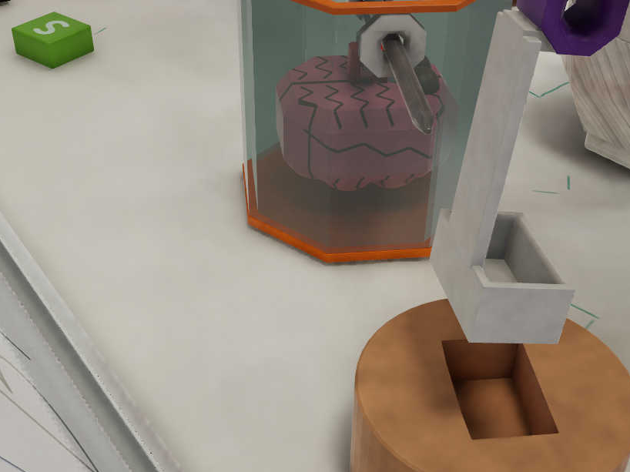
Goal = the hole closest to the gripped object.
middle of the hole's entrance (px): (496, 384)
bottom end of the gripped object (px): (489, 300)
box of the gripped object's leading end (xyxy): [428, 260, 558, 344]
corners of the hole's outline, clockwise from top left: (439, 340), (519, 335), (559, 433), (469, 440)
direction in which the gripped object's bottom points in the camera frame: [-0.14, 0.84, 0.53]
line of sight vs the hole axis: 46°
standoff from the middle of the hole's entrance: 0.0324 m
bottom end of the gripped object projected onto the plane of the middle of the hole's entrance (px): (474, 389)

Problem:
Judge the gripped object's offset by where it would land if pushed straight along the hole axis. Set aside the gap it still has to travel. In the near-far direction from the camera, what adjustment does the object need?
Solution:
Move it farther from the camera.

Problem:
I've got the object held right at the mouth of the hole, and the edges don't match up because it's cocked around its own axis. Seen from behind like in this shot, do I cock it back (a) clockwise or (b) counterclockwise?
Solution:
a

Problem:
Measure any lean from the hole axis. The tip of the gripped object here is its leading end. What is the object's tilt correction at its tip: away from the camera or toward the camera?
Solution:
The tip needs 8° away from the camera.

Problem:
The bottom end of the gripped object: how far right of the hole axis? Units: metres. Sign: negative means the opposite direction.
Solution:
-0.0057

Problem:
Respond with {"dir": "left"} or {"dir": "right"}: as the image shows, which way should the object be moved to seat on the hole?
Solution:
{"dir": "right"}

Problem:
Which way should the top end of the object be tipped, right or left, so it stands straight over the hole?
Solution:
It should be tipped left.

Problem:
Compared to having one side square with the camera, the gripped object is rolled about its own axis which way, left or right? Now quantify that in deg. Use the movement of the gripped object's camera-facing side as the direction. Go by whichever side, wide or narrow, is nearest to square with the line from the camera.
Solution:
right, 25°
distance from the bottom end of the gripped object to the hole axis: 0.0067 m
